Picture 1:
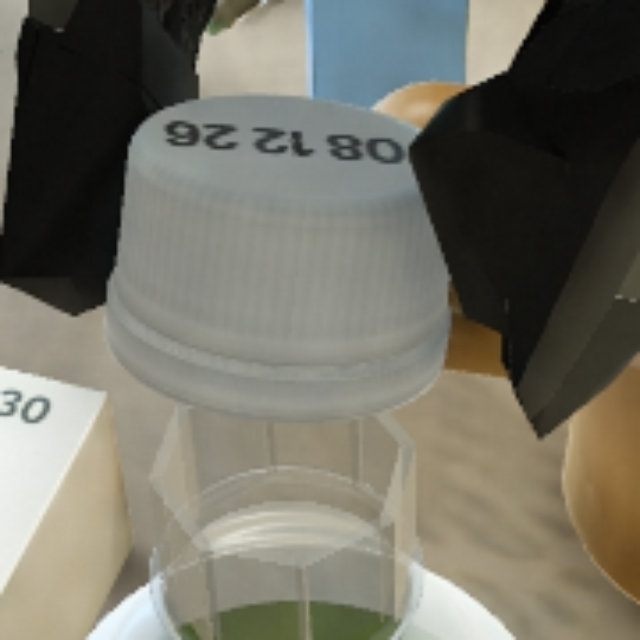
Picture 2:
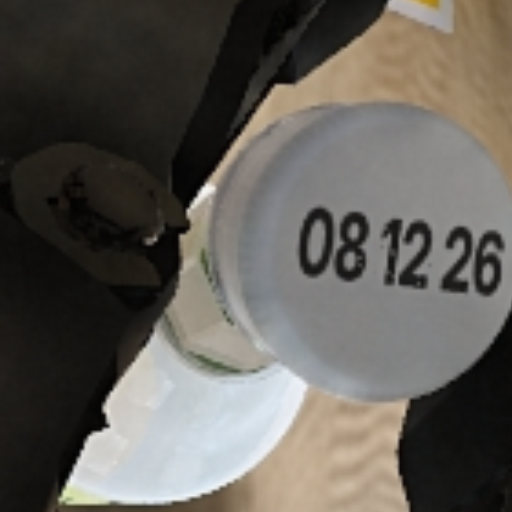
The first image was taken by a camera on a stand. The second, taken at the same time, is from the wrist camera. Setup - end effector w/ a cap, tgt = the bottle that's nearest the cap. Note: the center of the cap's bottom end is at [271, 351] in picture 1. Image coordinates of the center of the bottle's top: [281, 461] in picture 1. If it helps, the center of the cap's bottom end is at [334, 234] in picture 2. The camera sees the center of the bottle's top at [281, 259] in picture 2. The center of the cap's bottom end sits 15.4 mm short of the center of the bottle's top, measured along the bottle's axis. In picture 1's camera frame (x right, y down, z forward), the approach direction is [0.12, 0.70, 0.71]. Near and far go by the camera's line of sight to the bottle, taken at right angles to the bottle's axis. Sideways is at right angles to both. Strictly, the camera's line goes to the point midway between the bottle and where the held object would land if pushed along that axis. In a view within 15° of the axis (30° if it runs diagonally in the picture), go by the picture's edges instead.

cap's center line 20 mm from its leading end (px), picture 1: [295, 153]
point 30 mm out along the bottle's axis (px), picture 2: [393, 194]
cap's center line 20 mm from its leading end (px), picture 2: [390, 250]
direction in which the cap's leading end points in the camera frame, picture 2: [-0.28, 0.03, 0.96]
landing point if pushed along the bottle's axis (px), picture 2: [282, 263]
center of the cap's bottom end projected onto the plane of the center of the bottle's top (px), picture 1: [278, 457]

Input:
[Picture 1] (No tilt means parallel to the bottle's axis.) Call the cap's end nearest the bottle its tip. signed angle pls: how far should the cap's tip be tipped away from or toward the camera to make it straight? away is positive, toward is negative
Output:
+21°

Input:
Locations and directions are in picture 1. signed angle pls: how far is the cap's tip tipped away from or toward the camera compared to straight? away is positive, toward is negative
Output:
-21°

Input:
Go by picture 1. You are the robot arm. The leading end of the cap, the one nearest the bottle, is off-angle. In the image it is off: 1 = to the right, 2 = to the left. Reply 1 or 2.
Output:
2
